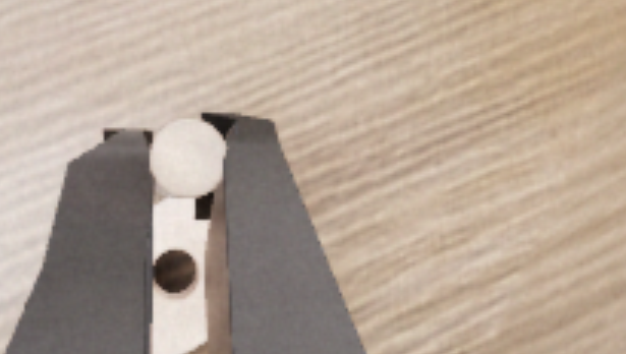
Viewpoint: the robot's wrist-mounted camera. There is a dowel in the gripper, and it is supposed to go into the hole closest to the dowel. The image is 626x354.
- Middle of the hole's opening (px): [175, 274]
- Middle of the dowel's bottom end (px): [174, 171]
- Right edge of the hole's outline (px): [200, 274]

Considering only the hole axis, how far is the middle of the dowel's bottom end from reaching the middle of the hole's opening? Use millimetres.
Can't tell exactly from nearly end-on: probably 23 to 43 mm. A look from the side would help.
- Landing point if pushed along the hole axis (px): [171, 181]
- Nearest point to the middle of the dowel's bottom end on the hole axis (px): [179, 286]

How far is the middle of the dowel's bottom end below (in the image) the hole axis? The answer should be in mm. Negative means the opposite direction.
-18.6

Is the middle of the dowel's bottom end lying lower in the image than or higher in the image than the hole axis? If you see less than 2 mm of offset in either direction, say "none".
Higher

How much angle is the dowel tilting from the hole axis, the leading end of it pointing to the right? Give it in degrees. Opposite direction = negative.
-0.4
